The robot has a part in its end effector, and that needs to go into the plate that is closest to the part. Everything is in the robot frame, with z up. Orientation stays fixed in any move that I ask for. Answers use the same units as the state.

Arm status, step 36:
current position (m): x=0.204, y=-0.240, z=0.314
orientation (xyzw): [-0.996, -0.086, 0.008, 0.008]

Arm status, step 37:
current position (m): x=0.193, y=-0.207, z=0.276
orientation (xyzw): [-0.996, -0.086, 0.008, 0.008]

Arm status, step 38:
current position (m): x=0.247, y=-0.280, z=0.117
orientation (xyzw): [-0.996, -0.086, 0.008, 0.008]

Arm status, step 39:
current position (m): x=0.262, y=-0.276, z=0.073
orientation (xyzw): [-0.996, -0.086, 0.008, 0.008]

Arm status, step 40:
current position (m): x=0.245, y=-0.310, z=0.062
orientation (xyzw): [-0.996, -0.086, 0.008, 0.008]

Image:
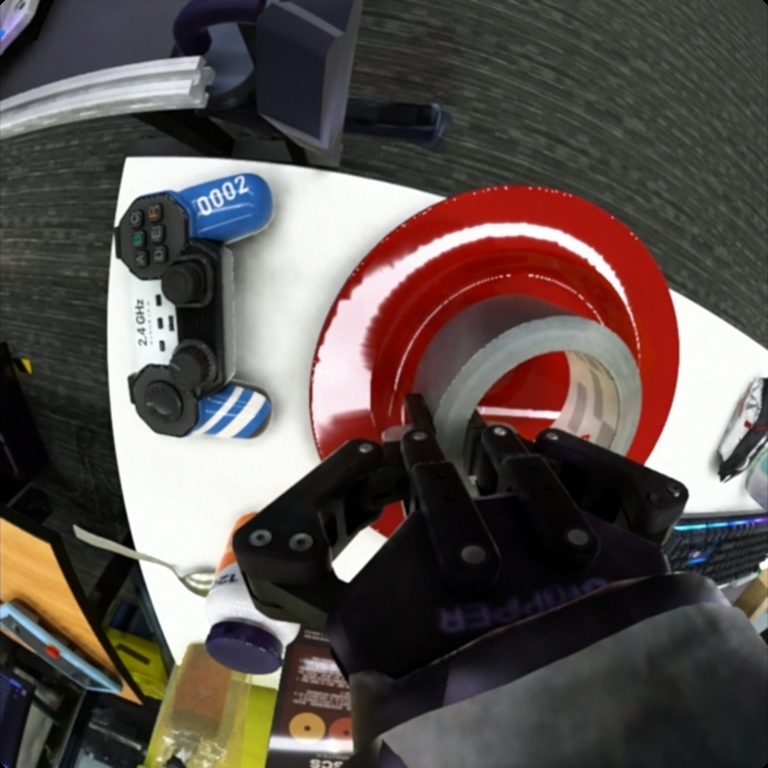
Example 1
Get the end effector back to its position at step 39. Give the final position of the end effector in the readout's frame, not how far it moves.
x=0.262, y=-0.276, z=0.073
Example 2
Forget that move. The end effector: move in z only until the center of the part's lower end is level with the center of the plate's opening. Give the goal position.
x=0.245, y=-0.310, z=0.041
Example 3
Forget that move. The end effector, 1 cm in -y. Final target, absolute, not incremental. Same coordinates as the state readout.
x=0.245, y=-0.320, z=0.062
